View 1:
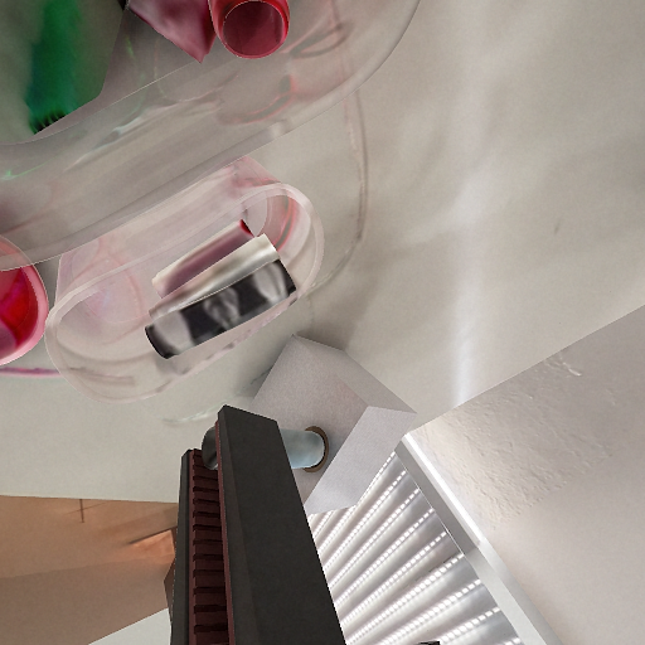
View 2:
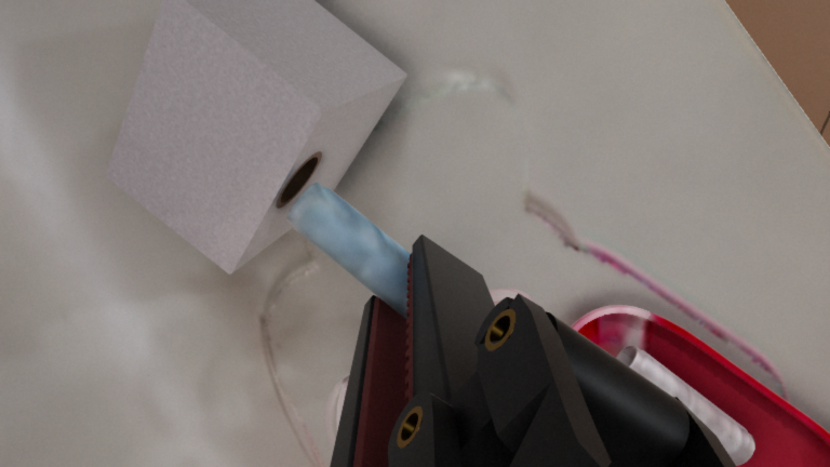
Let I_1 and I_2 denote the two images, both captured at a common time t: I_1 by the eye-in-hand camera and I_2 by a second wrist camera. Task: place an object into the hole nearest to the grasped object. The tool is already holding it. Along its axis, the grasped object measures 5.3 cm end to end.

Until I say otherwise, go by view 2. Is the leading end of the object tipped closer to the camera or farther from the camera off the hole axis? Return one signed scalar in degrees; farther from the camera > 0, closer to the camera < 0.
-0.5
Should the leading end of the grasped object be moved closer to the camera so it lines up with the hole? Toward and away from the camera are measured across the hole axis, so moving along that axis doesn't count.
No
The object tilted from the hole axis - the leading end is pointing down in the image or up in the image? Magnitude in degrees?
0.4 degrees up
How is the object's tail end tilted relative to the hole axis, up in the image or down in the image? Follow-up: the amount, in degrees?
0.4 degrees down
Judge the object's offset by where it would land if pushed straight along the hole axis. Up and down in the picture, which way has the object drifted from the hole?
Down
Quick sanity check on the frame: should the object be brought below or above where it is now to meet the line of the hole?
Above
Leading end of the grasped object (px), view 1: (313,448)
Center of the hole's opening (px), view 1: (312,449)
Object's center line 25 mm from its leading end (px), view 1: (272,448)
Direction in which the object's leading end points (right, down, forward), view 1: [0.63, 0.27, 0.73]
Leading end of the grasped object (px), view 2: (300,199)
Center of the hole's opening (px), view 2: (299,180)
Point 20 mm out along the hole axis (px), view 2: (353,223)
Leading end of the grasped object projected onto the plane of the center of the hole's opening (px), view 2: (289,190)
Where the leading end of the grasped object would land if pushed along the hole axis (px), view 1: (319,448)
